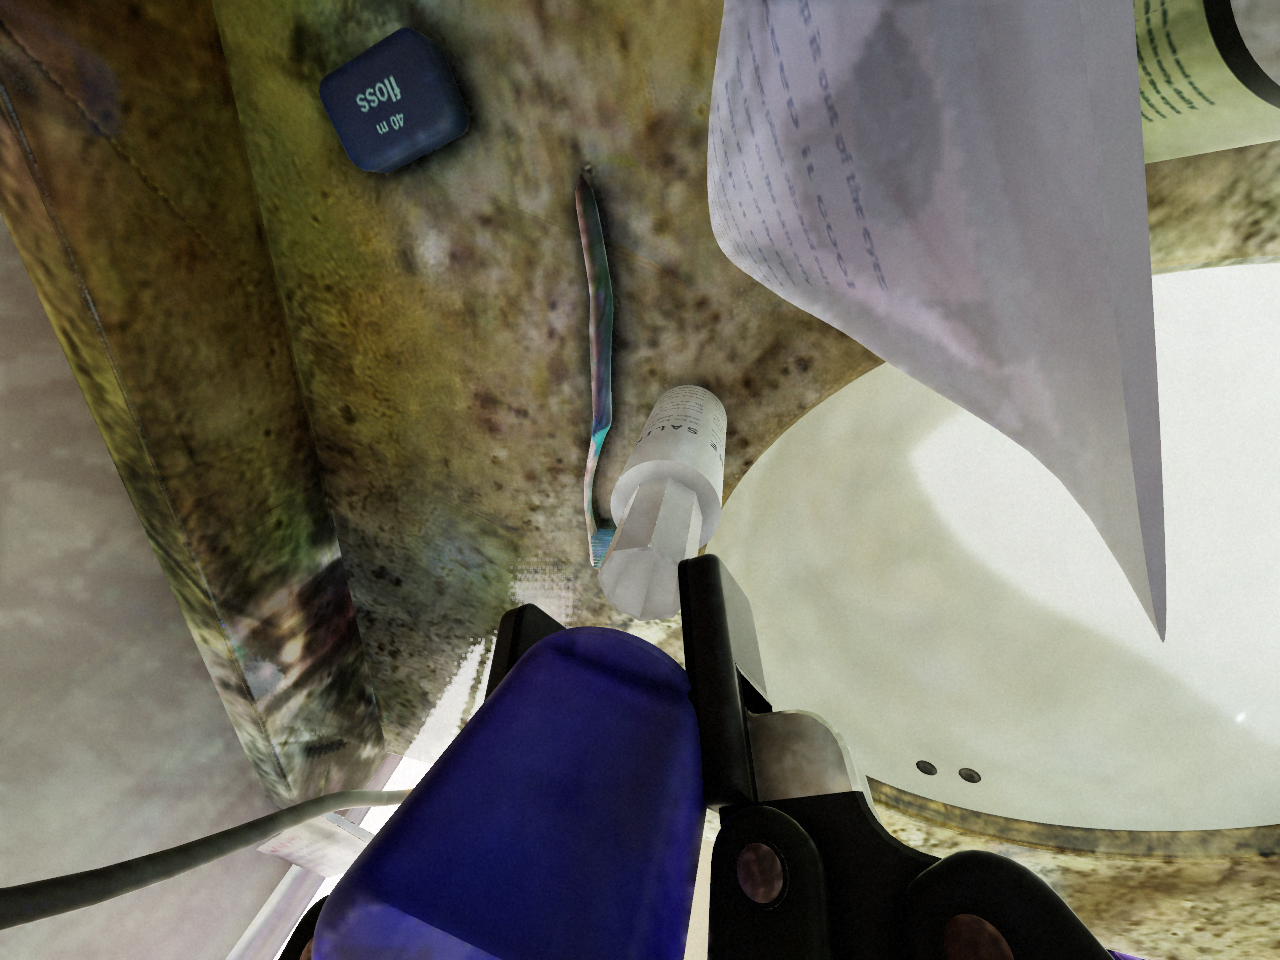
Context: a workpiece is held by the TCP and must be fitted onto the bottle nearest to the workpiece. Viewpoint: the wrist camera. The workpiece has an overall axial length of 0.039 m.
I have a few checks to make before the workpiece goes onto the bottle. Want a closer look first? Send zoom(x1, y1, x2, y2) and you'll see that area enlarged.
zoom(380, 290, 1050, 960)
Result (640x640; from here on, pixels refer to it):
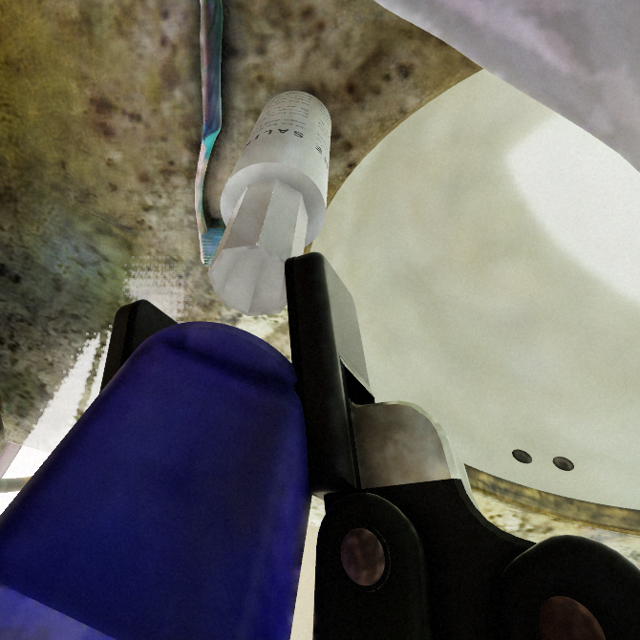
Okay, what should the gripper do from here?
Swing the workpiece's back end 7 degrees right and 13 degrees to the far side, pivoting on its leading end. Shift the workpiece 6.6 mm to the far side. Then push it straight on.
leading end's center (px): [215, 415]
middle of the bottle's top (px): [251, 282]
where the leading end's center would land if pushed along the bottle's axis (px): [257, 262]
